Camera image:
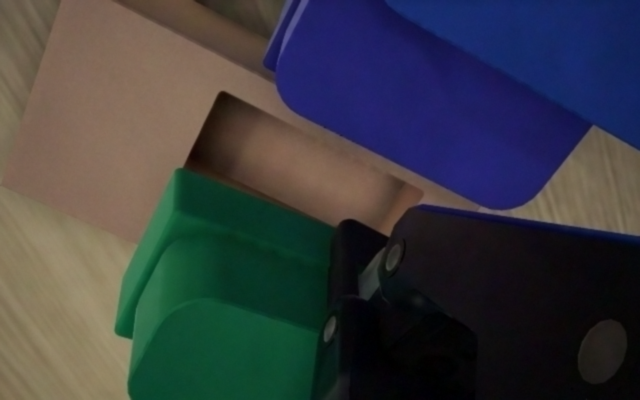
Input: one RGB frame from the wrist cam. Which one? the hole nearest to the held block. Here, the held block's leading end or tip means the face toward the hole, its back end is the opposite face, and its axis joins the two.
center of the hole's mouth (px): (299, 189)
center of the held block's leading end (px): (277, 271)
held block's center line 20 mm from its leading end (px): (288, 327)
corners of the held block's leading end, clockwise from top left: (176, 165), (423, 261), (357, 355), (120, 281)
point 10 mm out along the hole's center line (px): (298, 206)
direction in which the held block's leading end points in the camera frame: [-0.17, -0.49, 0.86]
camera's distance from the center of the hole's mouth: 18.5 cm
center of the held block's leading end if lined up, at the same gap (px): (291, 271)
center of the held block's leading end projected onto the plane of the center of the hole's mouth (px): (288, 188)

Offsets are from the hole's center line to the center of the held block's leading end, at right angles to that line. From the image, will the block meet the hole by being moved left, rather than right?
No

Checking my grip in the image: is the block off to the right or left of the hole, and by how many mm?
Left, 3.2 mm

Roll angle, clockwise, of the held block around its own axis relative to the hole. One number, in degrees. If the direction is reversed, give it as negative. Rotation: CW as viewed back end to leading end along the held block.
+1

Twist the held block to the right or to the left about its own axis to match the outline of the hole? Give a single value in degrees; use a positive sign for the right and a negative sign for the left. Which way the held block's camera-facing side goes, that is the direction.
-1

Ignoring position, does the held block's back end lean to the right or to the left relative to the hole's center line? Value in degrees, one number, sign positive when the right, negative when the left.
+11

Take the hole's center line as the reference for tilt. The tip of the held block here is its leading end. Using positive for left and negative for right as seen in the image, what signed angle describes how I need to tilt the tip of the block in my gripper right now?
-11°
